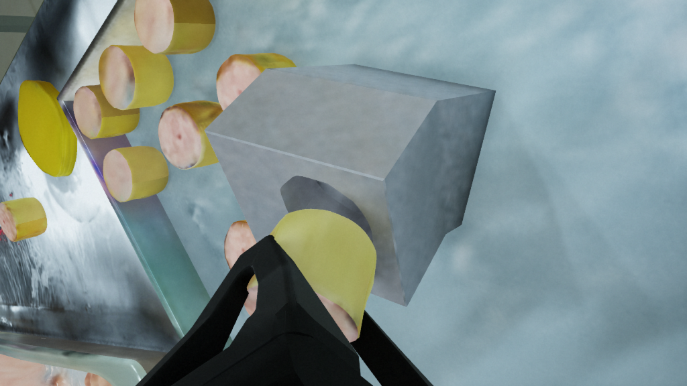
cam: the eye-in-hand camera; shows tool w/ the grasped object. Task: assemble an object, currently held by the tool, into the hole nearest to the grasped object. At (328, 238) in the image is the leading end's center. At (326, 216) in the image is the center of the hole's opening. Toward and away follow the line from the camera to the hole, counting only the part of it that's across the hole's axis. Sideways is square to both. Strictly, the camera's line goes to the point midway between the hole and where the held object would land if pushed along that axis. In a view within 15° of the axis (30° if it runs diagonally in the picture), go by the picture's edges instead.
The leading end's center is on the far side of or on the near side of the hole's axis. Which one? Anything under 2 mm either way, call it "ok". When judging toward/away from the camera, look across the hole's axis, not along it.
near side
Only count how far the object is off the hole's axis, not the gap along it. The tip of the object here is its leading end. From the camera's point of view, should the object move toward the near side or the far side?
Toward the far side.
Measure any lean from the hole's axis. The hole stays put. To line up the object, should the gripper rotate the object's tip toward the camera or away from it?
Rotate the tip 9° toward the camera.
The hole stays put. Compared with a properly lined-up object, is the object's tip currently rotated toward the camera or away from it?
The tip is rotated 9° away from the camera.
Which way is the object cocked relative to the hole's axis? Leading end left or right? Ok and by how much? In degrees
left, 12 degrees
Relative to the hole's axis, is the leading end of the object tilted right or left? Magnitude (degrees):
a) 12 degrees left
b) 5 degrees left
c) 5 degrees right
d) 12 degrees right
a
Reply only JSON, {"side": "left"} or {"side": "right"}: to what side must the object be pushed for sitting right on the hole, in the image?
{"side": "left"}
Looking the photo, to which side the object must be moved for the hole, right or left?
Left
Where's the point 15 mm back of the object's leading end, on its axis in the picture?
(315, 273)
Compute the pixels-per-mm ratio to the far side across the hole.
1.4
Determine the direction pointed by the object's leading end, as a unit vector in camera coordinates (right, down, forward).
[0.26, -0.72, 0.65]
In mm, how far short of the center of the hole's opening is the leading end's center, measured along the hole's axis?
10.4 mm
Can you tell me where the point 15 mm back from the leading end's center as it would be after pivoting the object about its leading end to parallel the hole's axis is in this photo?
(305, 271)
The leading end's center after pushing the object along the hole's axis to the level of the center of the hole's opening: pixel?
(342, 217)
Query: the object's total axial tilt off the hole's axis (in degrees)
15 degrees
